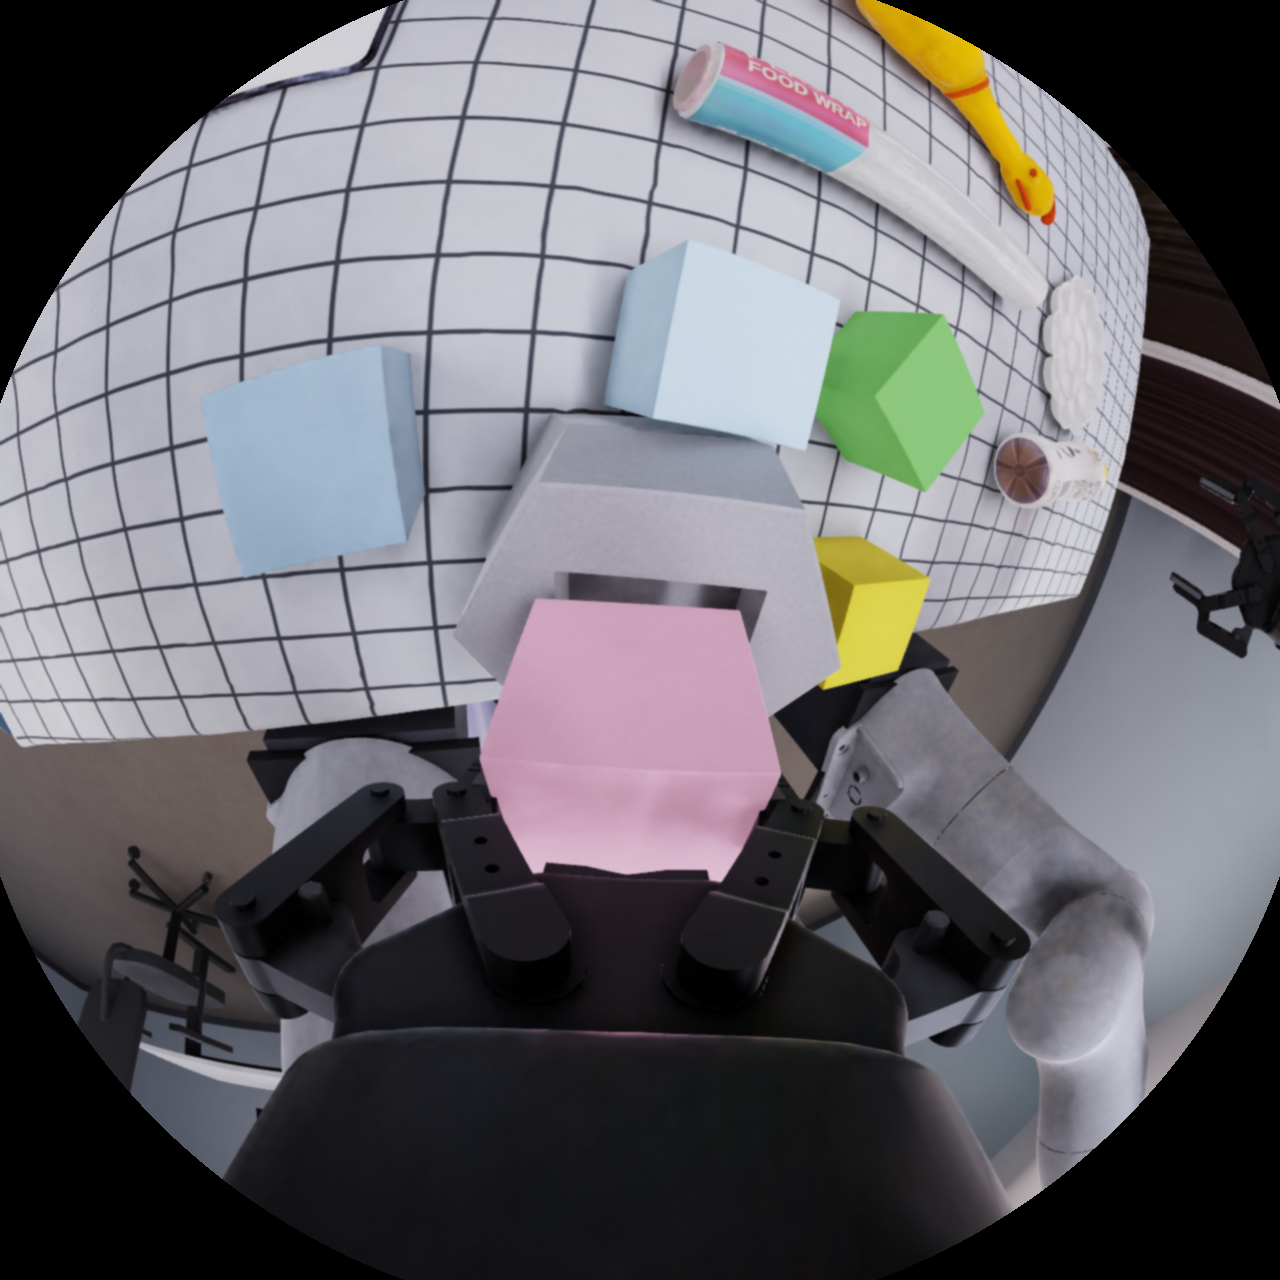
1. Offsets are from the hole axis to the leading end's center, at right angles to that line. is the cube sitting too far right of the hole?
no
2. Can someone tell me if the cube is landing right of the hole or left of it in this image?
It's landing left of it.
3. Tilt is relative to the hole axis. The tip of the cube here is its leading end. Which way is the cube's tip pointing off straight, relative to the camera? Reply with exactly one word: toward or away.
away
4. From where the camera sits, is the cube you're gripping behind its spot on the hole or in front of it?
Behind
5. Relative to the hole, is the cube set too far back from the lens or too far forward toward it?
Too far back from the lens, 5.0 mm.
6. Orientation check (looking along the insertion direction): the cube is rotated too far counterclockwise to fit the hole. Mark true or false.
True
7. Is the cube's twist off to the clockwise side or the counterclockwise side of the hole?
counterclockwise
